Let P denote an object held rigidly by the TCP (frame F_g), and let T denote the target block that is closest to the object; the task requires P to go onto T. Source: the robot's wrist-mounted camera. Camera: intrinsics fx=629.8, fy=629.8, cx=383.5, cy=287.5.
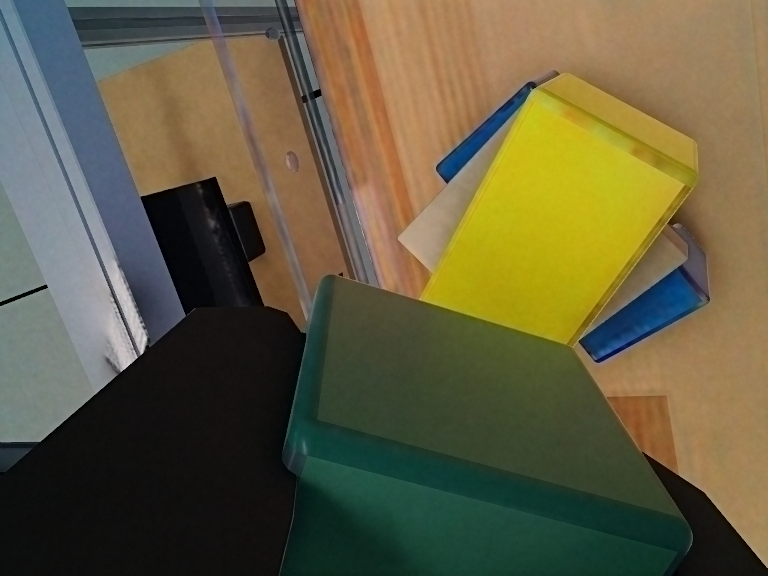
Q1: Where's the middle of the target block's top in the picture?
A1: [516, 286]
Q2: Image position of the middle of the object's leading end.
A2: [409, 414]
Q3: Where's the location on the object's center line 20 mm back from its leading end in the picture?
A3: [423, 541]
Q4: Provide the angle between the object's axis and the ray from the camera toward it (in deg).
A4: 33 degrees
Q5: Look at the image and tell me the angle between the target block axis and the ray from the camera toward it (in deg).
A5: 26 degrees
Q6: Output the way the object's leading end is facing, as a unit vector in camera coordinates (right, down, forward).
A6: [-0.02, -0.37, 0.93]
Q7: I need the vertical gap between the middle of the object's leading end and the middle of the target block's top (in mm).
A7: 43 mm
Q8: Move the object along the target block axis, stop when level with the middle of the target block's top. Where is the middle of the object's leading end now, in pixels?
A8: [499, 281]
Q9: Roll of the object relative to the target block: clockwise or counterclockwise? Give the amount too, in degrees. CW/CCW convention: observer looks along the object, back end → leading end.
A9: Counterclockwise, 6 degrees
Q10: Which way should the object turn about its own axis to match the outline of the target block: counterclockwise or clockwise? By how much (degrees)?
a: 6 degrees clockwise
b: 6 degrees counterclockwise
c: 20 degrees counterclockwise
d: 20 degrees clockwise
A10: a
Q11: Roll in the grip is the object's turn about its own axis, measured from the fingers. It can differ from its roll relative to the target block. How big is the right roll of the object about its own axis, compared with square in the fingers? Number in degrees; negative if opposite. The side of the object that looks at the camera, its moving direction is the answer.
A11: -3
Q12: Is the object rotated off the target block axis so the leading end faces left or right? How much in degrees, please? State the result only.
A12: Left, 25 degrees
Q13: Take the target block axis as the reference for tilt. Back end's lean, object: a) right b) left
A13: a
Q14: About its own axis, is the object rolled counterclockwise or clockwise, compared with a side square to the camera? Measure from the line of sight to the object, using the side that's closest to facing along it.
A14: Clockwise
